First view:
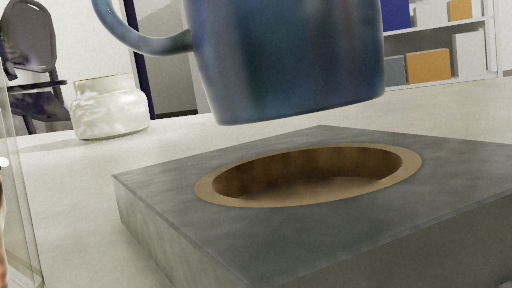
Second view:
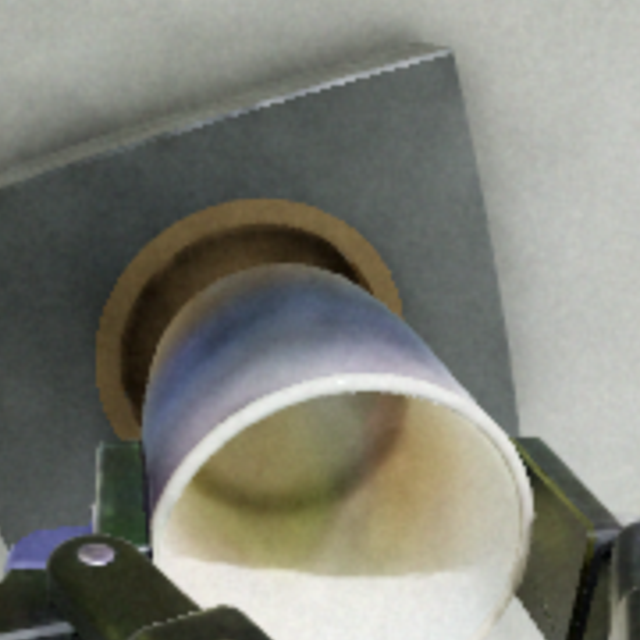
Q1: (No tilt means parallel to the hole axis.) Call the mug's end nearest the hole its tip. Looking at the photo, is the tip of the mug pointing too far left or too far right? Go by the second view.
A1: It's pointing too far right.

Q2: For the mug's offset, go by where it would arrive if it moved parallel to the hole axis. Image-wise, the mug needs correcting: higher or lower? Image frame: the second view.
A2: Lower
